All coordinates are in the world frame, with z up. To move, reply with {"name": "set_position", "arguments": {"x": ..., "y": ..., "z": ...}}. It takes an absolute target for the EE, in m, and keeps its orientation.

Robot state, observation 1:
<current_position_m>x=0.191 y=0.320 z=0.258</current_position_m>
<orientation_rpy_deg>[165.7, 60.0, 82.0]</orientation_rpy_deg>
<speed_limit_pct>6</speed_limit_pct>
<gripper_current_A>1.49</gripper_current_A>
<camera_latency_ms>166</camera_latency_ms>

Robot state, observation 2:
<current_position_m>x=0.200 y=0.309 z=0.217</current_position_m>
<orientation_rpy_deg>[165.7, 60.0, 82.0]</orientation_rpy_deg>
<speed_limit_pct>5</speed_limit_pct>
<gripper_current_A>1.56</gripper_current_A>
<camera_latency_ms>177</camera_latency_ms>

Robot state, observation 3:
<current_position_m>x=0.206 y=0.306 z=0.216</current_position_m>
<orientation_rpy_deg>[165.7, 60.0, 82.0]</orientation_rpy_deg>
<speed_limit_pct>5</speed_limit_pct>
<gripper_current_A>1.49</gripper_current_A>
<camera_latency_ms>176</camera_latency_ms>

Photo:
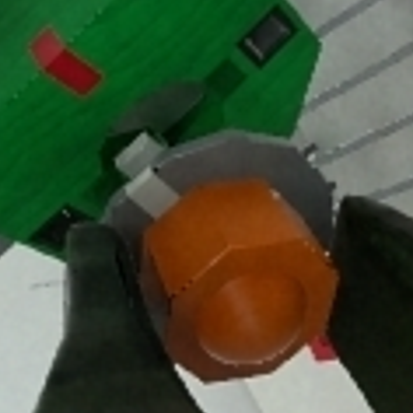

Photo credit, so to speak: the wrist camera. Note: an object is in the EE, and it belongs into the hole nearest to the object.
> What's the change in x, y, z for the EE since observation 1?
x=0.015 y=-0.014 z=-0.042
